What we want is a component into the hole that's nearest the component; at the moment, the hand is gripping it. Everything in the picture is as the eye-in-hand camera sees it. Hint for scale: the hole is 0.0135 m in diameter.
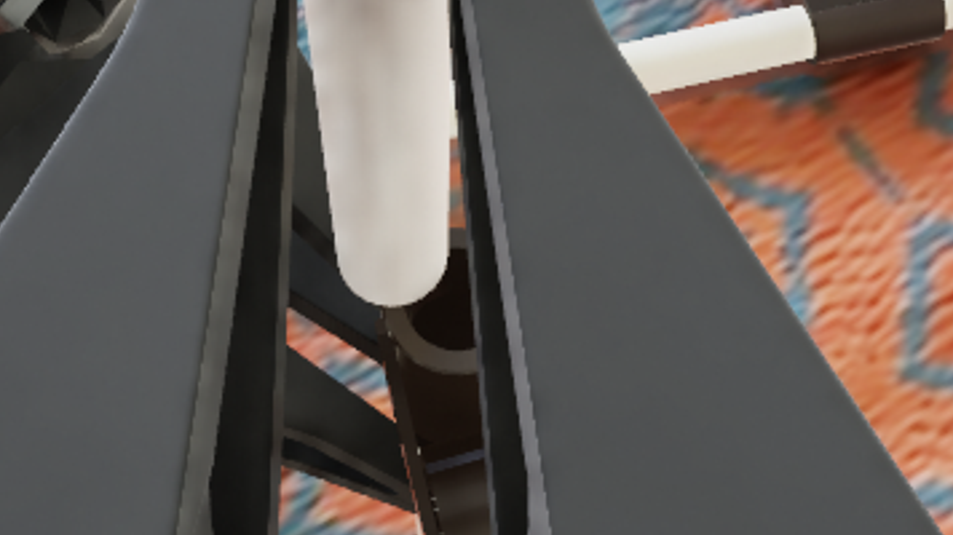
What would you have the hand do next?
Move the component 7.9 mm right and 1.5 mm toward the camera. Then guide it straight in.
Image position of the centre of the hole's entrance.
(457, 298)
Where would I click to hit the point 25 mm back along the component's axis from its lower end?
(387, 174)
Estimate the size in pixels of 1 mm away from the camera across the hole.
7.6
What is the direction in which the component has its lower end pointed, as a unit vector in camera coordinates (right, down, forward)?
[-0.01, 0.52, 0.85]
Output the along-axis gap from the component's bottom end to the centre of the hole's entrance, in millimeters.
13.1
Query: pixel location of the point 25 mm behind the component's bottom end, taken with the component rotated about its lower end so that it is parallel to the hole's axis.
(386, 171)
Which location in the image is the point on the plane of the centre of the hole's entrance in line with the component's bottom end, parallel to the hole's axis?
(395, 289)
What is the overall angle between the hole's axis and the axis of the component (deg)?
0.9
